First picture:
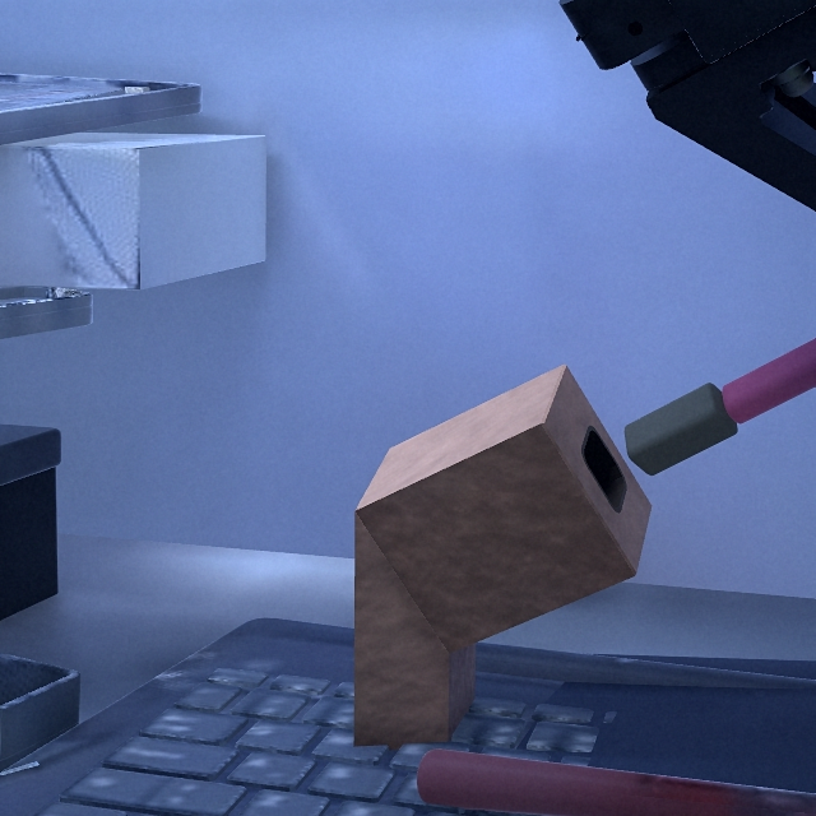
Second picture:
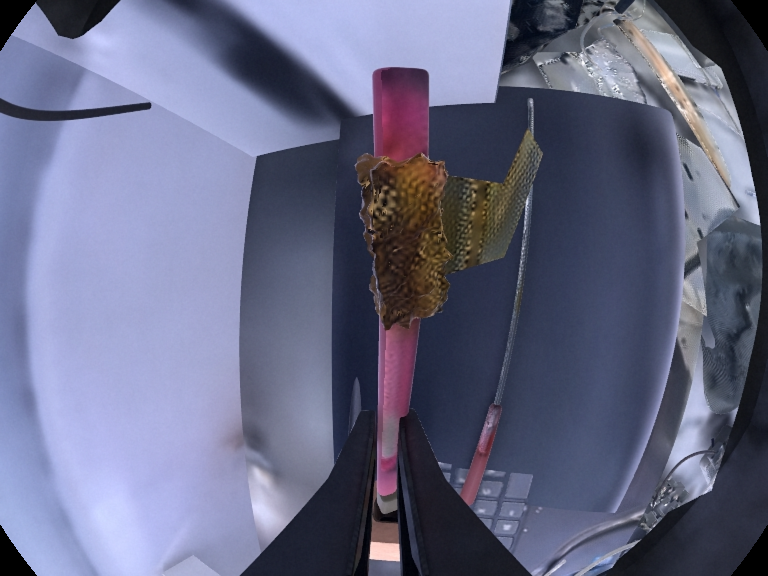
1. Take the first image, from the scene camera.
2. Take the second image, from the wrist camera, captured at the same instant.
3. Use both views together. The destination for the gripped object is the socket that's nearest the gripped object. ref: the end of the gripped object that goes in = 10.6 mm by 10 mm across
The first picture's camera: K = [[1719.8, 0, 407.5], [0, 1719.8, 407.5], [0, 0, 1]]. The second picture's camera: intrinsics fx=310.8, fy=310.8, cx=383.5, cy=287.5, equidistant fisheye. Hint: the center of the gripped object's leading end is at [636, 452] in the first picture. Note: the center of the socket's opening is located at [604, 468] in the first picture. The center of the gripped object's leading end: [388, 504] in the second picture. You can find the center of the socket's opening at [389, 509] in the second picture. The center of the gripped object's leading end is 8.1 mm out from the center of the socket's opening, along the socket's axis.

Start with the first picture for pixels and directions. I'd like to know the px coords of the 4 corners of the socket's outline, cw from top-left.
[592, 424], [626, 480], [617, 513], [582, 455]
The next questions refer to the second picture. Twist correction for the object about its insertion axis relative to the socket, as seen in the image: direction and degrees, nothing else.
clockwise 27°
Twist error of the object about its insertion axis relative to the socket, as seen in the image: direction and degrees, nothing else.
counterclockwise 27°
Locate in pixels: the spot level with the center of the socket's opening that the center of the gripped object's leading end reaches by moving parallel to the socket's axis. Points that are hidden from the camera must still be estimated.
[388, 509]
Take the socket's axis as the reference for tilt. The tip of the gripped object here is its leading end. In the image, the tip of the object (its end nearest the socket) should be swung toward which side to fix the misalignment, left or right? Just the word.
right
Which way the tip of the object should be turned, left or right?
It should be turned to the right.
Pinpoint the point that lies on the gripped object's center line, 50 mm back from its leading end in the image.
[391, 469]
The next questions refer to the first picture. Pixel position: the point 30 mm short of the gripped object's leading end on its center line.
[754, 390]
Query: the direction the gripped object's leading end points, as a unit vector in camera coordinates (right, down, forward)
[-0.76, 0.44, 0.47]
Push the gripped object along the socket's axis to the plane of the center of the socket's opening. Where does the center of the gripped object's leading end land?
[604, 466]
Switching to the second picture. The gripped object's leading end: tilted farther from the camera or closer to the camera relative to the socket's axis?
farther
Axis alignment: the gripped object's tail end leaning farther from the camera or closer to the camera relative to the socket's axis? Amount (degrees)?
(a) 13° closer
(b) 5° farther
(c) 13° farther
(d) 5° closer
d
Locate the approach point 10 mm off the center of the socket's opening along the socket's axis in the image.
[389, 503]
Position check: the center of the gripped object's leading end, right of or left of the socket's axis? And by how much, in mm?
left, 1 mm
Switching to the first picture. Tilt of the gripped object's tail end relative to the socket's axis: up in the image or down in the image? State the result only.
up
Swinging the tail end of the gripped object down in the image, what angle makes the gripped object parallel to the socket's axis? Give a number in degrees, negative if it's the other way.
3
